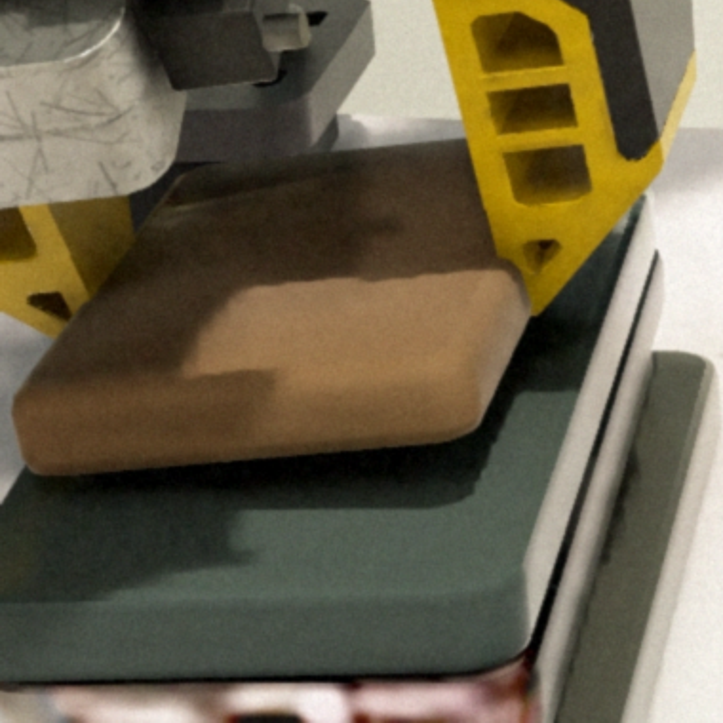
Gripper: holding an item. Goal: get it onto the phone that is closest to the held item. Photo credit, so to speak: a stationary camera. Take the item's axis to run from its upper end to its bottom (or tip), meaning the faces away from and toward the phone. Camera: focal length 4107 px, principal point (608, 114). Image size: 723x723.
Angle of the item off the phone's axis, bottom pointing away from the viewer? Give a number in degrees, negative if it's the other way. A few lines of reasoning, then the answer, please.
Bottom at (323, 332)
10 mm back along its center line: (310, 265)
If it were straight, that would be at (316, 265)
The difference has a component of 0.9 px away from the viewer
At about 2.54 px/mm, that's 0.9 / 2.54 = 0.4 mm
Its upper end leans asin(0.4 / 10) = 2° that way, so its bottom points toward the viewer
So: -2
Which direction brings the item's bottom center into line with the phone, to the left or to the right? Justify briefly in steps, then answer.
Bottom at (323, 332), phone at (336, 358)
Gap along the axis ≈ 6.6 mm
Pushed straight on, it lands at (328, 375)
Its miss has a component of 9.9 px to the left
Scale that way ≈ 7.14 px/mm
Offset = 9.9 / 7.14 = 1.4 mm
So: Right
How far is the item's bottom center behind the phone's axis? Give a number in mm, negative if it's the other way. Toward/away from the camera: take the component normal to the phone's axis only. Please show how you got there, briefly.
Bottom at (323, 332), phone at (336, 358)
Gap along the axis ≈ 6.6 mm
Pushed straight on, it lands at (328, 375)
Its miss has a component of 16.1 px toward the viewer
Scale that way ≈ 2.67 px/mm
Offset = 16.1 / 2.67 = 6.0 mm
So: -6.0
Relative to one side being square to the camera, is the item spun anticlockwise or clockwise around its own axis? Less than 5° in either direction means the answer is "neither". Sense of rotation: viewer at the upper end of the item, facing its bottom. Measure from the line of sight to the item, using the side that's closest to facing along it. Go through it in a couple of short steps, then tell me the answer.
Across its bottom, its midline runs from (113, 353) to (538, 310)
Square to the camera, that would run from (105, 376) to (539, 288)
So it's rolled about 17° clockwise
So: Clockwise
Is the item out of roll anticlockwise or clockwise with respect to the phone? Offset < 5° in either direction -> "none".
none
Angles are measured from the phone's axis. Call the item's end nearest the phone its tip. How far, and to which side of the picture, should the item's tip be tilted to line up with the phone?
5° to the left
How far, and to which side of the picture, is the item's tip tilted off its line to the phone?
5° to the right
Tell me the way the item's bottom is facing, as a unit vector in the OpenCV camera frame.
[0.16, 0.94, 0.29]
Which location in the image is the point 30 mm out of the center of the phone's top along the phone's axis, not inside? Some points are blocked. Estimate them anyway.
(315, 159)
